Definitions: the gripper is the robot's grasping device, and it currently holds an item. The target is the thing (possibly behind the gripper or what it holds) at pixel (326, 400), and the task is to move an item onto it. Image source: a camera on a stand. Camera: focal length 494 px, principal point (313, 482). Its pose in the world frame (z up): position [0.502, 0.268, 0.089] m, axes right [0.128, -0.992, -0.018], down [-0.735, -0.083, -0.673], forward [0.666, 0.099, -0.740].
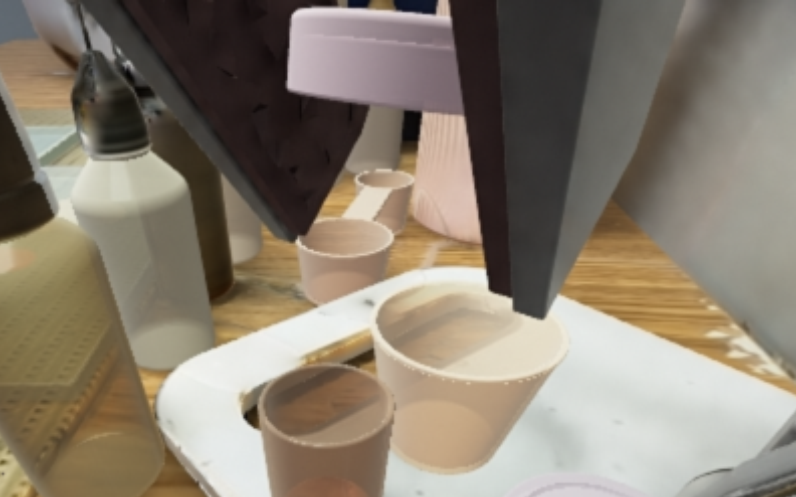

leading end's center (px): (407, 104)
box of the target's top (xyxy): [258, 361, 394, 447]
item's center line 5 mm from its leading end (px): (418, 35)
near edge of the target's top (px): (321, 448)
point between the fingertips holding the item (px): (429, 193)
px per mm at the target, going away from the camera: 4.0
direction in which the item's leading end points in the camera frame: [-0.08, 0.76, 0.64]
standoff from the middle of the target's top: 37.5 mm
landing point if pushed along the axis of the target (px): (377, 406)
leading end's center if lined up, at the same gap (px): (326, 102)
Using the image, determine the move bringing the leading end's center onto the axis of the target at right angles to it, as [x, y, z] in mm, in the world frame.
[0.6, 8.0, 0.0]
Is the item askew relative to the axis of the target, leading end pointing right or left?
left
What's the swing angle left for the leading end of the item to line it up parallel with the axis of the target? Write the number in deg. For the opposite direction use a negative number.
-5
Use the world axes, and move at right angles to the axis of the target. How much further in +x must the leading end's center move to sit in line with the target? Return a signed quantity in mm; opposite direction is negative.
0.6
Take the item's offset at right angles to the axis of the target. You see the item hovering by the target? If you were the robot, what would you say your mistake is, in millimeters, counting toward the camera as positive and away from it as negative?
+0.9 mm
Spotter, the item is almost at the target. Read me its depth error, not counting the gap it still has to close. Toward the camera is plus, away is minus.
+0.9 mm
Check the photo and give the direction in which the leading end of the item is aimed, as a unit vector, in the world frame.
[-0.14, 0.08, -0.99]
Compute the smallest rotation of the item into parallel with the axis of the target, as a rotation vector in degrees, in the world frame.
[-5, -8, 0]
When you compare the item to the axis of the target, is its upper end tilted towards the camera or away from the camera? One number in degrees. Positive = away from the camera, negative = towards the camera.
8
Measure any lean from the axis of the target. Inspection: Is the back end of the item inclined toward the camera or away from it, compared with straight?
The back end is inclined 8° away from the camera.
